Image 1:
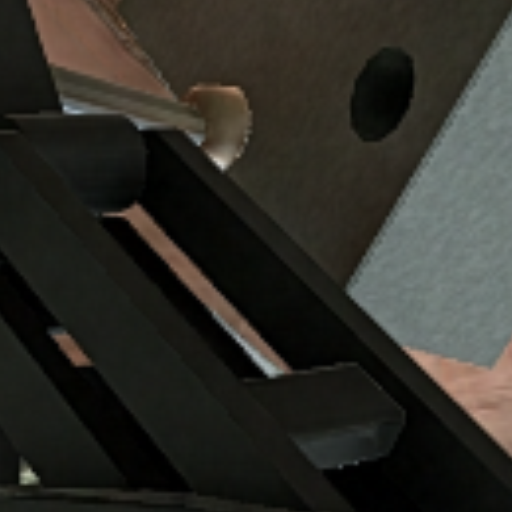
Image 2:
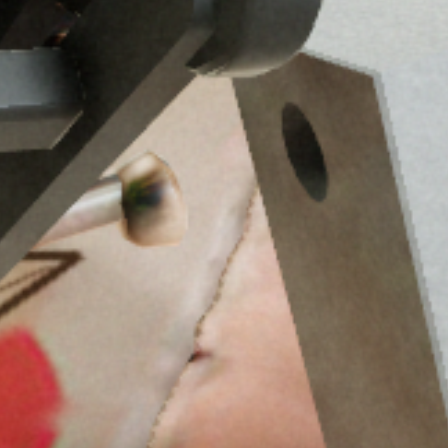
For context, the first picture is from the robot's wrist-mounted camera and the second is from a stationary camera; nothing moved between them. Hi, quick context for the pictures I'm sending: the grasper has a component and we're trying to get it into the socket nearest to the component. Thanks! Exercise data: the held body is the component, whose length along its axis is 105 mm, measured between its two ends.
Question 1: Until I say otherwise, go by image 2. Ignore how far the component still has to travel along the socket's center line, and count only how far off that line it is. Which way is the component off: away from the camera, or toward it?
toward
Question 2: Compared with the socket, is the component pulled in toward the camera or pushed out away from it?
Pulled in
